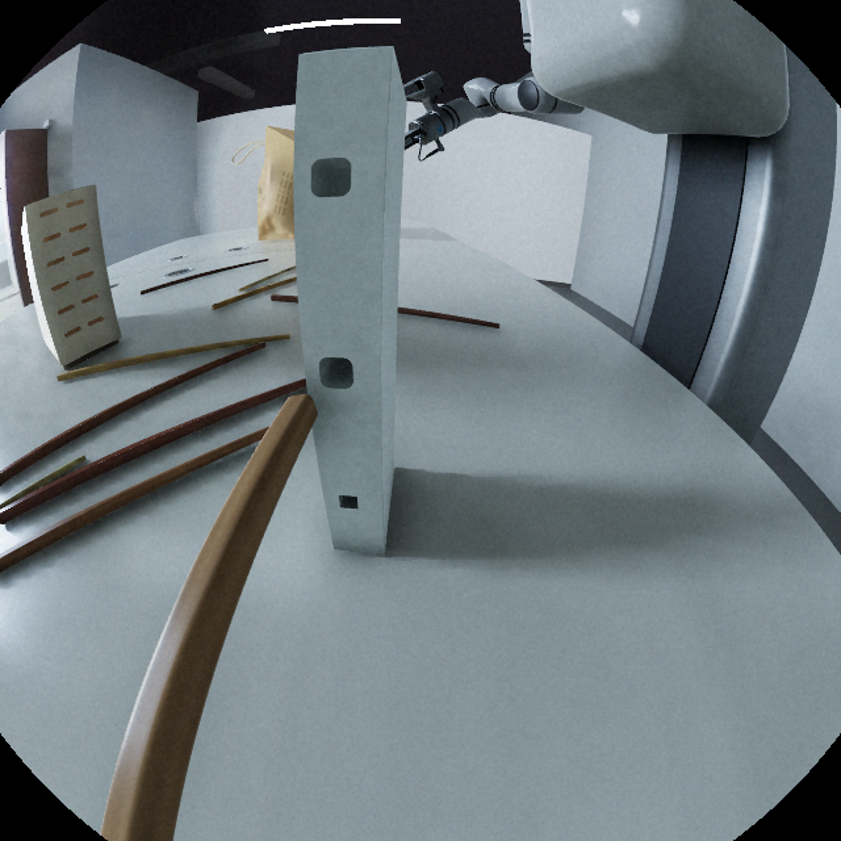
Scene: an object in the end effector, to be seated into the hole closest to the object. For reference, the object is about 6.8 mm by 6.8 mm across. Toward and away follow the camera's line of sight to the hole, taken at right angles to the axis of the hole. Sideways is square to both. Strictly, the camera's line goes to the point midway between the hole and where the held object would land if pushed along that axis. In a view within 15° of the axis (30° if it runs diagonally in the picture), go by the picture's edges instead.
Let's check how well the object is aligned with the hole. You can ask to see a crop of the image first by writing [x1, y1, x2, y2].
[230, 300, 390, 460]
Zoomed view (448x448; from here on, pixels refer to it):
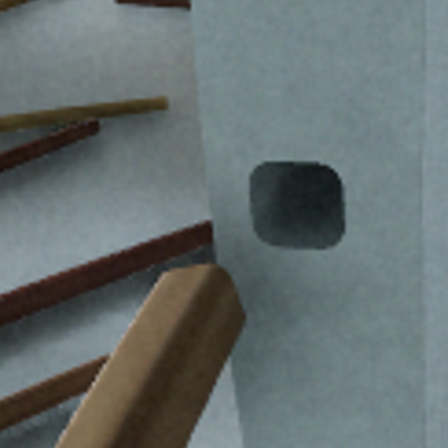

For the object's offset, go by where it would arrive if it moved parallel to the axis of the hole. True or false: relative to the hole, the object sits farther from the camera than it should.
True

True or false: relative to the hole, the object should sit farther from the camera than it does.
False

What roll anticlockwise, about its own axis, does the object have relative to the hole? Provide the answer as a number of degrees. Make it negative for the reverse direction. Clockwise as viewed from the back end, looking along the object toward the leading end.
+13

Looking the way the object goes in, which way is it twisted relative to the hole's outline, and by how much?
Counterclockwise, 13°

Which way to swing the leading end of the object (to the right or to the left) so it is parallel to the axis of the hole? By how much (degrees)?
1 degree left

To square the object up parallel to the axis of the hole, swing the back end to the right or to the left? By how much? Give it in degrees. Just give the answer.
1 degree right

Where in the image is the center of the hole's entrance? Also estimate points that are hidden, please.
(296, 206)

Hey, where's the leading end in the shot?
(204, 297)

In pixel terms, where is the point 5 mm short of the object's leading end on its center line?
(186, 330)

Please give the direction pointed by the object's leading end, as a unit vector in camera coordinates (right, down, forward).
[0.03, -0.55, 0.83]

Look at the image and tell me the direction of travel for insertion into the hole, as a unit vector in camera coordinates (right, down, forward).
[0.02, -0.57, 0.82]

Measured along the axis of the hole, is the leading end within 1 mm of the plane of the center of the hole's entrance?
No

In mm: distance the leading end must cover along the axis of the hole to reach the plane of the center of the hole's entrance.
3.9 mm

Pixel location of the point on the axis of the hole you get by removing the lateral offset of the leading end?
(285, 229)

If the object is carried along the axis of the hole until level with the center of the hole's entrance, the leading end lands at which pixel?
(217, 272)

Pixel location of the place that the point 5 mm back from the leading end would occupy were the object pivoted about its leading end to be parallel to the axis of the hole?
(187, 331)
